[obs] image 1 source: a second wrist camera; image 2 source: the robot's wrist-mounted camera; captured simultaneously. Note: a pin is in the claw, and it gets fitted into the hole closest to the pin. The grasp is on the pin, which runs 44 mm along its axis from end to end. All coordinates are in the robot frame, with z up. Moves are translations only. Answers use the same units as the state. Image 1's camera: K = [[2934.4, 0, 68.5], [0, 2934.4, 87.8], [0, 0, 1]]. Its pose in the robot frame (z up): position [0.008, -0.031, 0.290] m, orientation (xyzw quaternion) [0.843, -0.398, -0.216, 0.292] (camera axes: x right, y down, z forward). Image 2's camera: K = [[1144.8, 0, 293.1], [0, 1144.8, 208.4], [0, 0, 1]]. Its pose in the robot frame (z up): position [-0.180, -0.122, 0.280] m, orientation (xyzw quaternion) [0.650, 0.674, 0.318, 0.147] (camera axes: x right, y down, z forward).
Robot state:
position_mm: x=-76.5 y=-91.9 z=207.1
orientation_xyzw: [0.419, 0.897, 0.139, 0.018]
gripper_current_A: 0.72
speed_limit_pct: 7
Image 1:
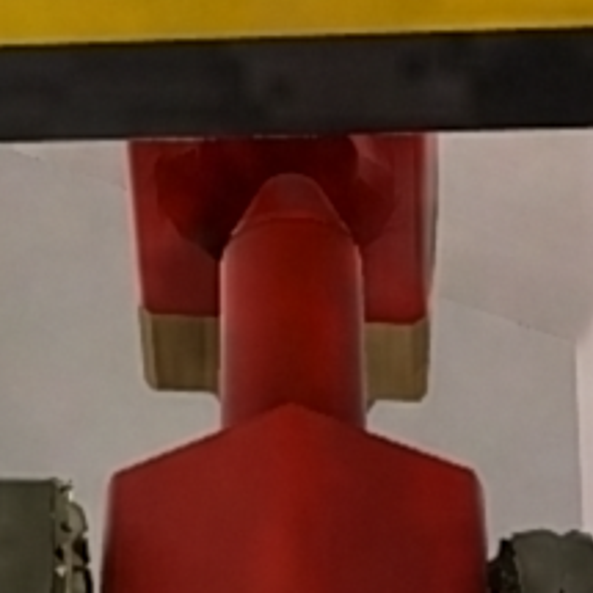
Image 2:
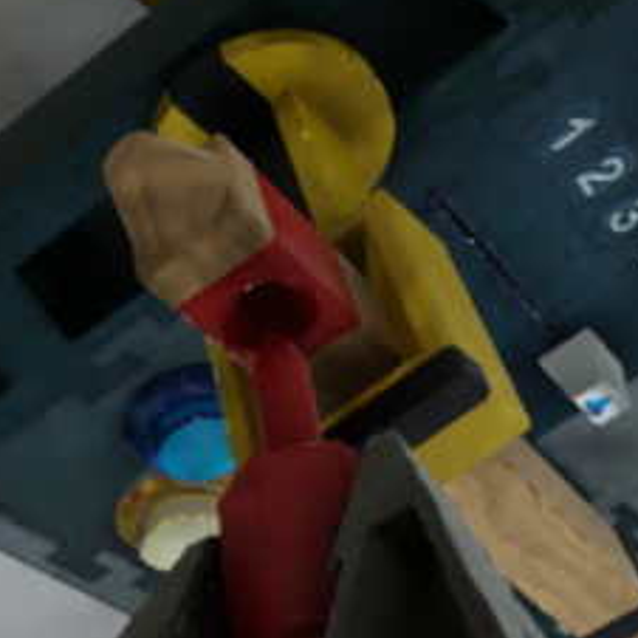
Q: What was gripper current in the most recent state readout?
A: 0.72 A

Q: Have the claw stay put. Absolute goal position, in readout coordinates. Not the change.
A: x=-76.5 y=-91.9 z=207.1

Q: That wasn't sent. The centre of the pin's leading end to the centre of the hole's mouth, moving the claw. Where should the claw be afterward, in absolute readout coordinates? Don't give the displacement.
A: x=-78.6 y=-92.3 z=204.9
